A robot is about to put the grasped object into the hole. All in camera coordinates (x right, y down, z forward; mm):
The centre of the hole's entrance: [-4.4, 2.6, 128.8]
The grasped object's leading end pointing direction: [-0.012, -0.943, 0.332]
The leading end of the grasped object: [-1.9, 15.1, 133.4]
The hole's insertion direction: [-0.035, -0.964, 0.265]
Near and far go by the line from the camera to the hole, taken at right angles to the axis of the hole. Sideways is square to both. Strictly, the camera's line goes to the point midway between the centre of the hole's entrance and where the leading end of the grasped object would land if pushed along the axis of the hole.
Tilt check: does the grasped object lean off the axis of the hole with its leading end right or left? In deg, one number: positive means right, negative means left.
1.4

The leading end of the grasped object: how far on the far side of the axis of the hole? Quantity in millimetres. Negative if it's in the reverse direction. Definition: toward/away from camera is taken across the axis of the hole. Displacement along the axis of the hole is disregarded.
8

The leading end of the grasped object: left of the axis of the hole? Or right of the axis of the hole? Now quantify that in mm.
right, 2 mm
